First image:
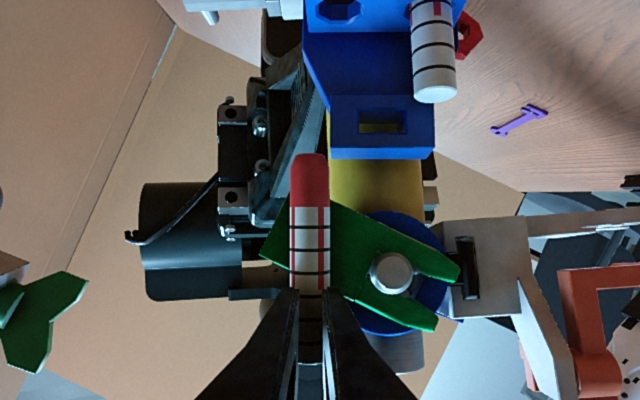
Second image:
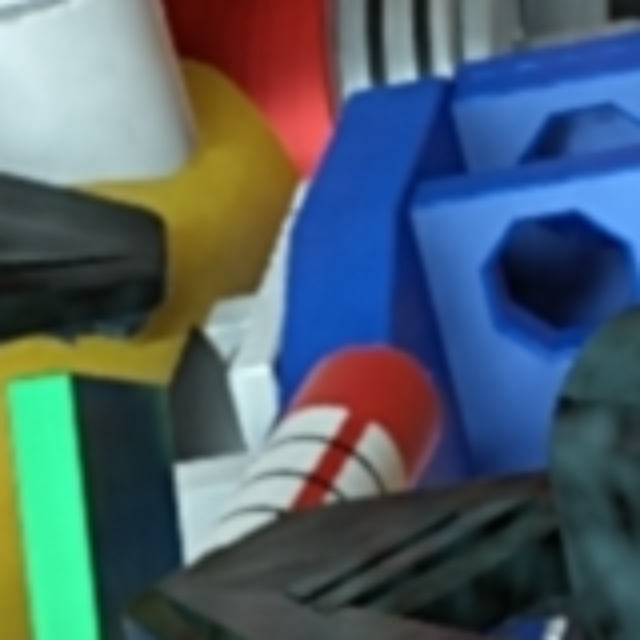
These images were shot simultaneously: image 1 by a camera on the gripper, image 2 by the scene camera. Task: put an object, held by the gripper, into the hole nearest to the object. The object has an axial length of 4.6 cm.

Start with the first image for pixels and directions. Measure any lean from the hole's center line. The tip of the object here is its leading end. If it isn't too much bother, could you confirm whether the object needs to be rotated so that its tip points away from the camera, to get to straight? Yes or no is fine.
Yes
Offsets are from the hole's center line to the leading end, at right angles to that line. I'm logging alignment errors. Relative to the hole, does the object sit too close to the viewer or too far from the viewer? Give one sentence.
It sits too far from the viewer.
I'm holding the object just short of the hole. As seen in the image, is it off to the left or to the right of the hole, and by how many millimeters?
To the left, 6.9 mm
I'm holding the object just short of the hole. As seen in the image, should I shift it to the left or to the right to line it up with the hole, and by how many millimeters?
To the right, 6.9 mm
